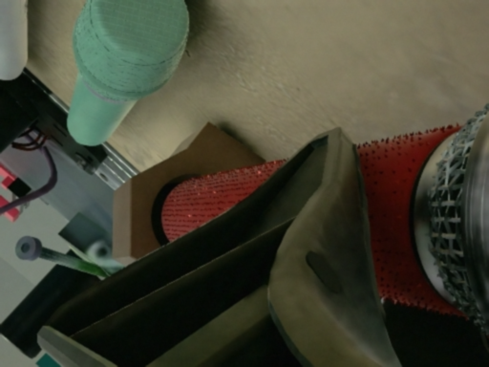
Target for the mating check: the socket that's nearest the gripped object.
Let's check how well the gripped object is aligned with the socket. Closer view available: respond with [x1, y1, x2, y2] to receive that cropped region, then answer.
[120, 110, 290, 280]
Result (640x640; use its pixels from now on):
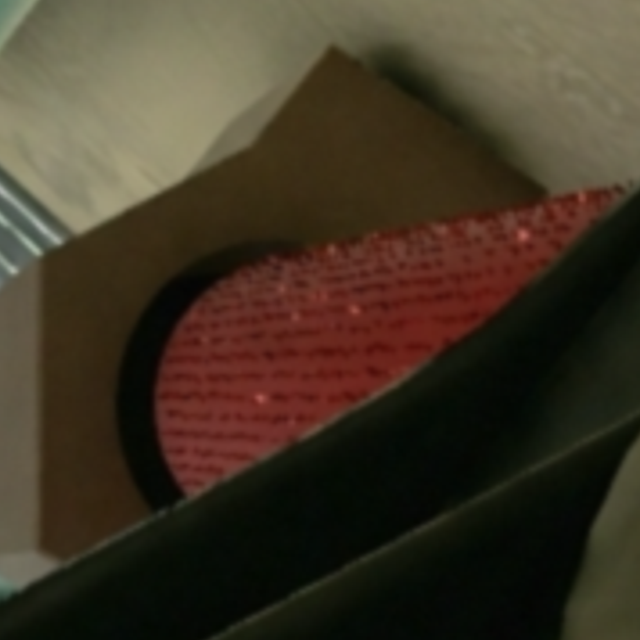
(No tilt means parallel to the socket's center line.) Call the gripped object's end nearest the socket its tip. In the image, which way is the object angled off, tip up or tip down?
Tip up
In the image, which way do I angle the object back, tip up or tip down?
Tip down
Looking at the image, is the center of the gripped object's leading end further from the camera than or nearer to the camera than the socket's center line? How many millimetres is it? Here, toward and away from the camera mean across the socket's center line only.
Further, 0.8 mm
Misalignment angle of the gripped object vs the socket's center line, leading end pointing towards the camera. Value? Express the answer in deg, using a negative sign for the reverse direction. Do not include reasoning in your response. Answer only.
-1.4
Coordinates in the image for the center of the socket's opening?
(283, 406)
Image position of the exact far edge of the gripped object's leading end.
(421, 364)
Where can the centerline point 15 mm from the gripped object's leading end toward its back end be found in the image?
(329, 402)
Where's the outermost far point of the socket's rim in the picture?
(433, 361)
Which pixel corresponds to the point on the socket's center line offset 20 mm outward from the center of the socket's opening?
(331, 391)
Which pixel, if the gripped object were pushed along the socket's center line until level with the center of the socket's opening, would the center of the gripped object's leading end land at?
(288, 403)
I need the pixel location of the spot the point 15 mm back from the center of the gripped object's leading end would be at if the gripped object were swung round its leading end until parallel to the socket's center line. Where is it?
(329, 391)
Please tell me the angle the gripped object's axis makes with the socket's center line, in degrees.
5.4°
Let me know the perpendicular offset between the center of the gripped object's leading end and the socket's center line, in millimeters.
0.8 mm
